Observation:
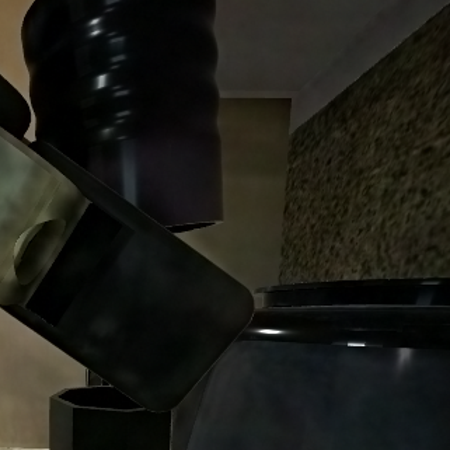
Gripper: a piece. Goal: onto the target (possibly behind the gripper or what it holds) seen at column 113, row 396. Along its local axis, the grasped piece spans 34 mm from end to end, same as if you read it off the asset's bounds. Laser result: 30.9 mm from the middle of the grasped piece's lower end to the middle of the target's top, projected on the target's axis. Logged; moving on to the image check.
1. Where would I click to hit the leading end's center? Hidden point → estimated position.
(133,237)
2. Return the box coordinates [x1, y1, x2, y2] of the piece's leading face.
[50, 221, 223, 250]
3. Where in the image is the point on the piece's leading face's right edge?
(222,223)
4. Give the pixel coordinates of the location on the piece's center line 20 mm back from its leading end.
(121,115)
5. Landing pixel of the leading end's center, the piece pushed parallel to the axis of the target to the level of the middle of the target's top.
(128,402)
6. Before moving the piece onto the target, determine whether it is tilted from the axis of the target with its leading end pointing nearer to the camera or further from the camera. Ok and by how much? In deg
8 deg further
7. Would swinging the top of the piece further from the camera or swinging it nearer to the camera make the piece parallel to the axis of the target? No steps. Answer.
Further
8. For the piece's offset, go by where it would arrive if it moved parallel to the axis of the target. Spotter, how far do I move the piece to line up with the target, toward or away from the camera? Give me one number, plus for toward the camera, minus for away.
-4.6 mm
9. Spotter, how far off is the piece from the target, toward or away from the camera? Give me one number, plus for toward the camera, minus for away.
+4.6 mm
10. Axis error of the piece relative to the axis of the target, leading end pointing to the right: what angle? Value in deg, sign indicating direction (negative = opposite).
8
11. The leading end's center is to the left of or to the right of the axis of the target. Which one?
Right
